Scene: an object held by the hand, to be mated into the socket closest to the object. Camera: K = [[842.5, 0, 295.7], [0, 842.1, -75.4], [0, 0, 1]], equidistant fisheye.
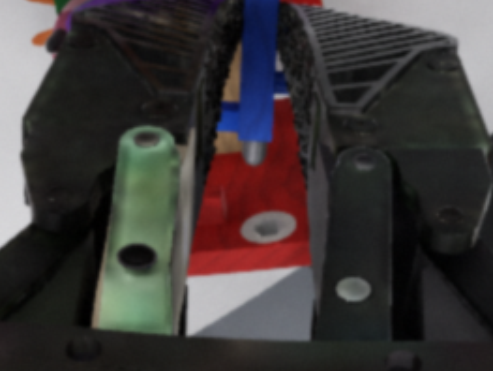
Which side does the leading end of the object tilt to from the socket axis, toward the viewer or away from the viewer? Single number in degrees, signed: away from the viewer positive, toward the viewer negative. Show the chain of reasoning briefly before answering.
If it were straight, the object would be seen about 61° from end-on
It's seen about 59° from end-on
Its back end leans 61 - 59 = 2° toward the viewer, so its leading end points away from the viewer
Final answer: 2
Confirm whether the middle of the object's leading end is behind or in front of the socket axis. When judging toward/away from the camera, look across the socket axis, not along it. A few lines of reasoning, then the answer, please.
Leading end at (253, 162), socket at (268, 227)
Gap along the axis ≈ 25.7 mm
Pushed straight in, it lands at (270, 245)
Its miss has a component of 18.3 px toward the viewer
Scale that way ≈ 2.13 px/mm
Offset = 18.3 / 2.13 = 8.6 mm
Final answer: In front
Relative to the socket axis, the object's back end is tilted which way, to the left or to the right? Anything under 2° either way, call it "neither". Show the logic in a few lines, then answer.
Leading end at (253, 162)
30 mm back along its center line: (259, 50)
If it were straight, that would be at (233, 50)
The difference has a component of 25.5 px to the right
At about 4.34 px/mm, that's 25.5 / 4.34 = 5.9 mm
Its back end leans asin(5.9 / 30) = 11° that way, so its leading end points to the left
Final answer: Right
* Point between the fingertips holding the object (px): (261, 6)
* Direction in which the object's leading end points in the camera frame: [-0.06, 0.97, 0.25]
